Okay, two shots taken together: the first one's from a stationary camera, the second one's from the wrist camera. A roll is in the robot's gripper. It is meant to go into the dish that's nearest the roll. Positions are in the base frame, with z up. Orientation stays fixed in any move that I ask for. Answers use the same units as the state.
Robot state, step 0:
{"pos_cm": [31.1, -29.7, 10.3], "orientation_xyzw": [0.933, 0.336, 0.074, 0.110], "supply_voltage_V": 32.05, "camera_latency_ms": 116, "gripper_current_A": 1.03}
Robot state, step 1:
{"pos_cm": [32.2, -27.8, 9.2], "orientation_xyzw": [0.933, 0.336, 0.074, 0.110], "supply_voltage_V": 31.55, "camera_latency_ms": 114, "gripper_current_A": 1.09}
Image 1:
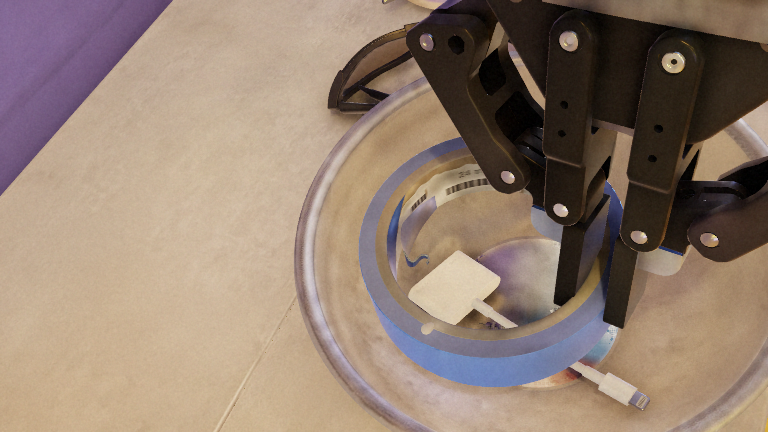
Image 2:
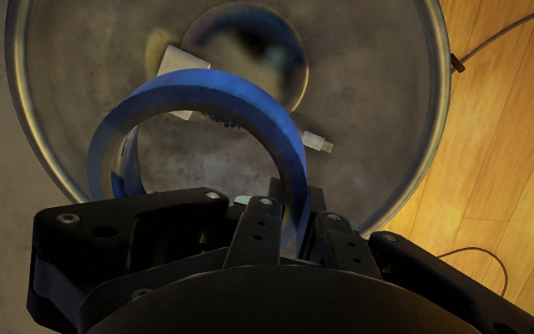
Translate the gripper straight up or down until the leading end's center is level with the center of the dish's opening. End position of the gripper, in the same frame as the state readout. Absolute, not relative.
[32.2, -27.8, 9.1]
